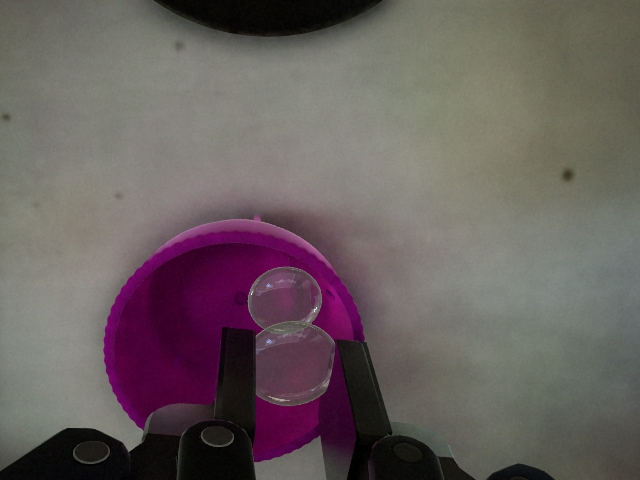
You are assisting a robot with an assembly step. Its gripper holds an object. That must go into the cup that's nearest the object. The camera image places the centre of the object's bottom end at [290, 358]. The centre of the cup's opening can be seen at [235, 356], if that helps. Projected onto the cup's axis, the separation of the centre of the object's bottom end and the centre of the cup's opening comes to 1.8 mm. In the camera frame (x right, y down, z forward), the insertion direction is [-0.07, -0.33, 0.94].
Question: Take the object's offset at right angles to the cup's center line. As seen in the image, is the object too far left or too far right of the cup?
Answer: Too far right
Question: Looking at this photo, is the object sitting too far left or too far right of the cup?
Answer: It's sitting too far right.
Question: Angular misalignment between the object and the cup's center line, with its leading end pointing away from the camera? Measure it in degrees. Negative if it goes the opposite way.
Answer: -3
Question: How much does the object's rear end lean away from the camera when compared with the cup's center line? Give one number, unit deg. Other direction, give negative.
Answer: 3
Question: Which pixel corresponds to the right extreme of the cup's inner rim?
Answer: [355, 355]
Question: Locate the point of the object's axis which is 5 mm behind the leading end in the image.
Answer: [291, 370]
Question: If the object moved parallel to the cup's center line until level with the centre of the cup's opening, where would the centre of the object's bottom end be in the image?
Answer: [290, 354]
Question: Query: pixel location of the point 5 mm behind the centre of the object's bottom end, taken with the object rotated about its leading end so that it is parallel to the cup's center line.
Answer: [291, 369]
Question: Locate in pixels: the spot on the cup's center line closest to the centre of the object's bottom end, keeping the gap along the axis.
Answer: [235, 359]
